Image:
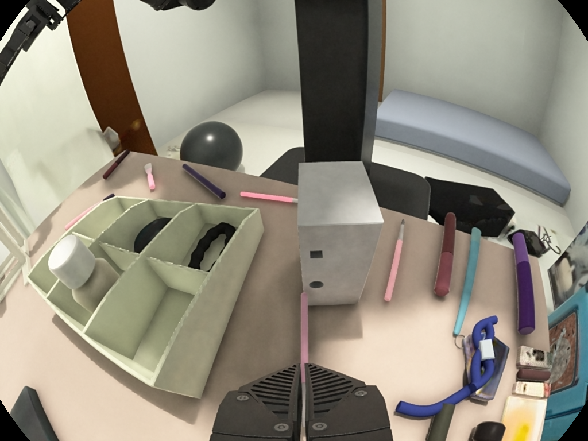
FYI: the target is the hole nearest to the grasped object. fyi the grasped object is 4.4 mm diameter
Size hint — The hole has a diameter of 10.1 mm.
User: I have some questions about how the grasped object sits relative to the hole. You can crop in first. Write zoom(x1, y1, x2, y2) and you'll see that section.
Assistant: zoom(250, 240, 350, 340)
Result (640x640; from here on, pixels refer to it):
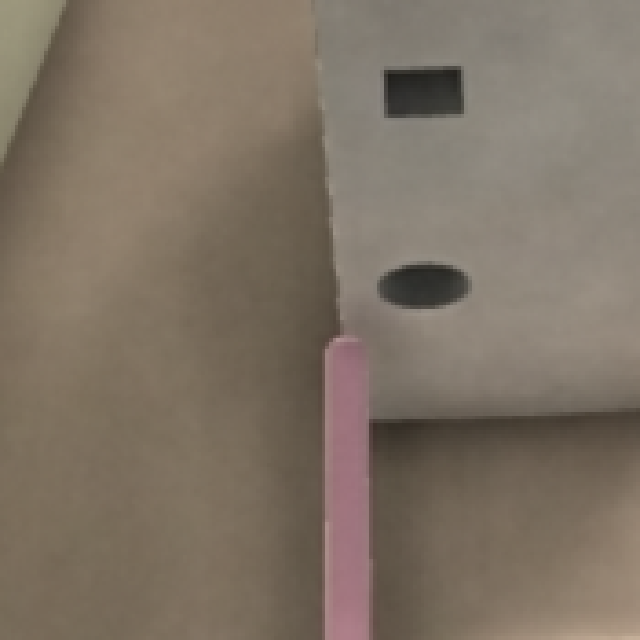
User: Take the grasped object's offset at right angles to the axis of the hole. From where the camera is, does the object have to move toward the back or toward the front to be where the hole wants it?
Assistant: front
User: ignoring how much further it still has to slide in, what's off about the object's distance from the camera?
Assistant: it's too far
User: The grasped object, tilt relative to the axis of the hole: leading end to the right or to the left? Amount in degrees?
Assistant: 0°
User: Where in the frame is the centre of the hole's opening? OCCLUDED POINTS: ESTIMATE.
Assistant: [424, 286]
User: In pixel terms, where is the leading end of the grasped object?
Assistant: [347, 342]
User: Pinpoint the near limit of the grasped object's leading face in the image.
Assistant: [346, 333]
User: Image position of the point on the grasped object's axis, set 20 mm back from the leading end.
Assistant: [348, 511]
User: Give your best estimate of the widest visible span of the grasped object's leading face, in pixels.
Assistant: 40
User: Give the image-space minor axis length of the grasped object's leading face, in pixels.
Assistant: 18
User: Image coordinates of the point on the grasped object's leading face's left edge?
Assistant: [327, 342]
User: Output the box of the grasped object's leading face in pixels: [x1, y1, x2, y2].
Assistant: [327, 333, 366, 351]
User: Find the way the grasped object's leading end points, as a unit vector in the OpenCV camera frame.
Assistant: [0.02, -0.72, 0.70]
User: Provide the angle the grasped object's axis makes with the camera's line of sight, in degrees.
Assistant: 64
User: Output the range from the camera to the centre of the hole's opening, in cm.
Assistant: 16.3 cm
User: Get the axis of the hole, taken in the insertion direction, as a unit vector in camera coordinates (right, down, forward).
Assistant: [0.03, -0.71, 0.71]
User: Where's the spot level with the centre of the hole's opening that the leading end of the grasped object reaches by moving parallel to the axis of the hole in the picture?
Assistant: [347, 323]
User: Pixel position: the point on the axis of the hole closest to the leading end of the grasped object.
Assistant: [424, 306]
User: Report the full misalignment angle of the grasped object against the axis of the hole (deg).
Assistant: 1
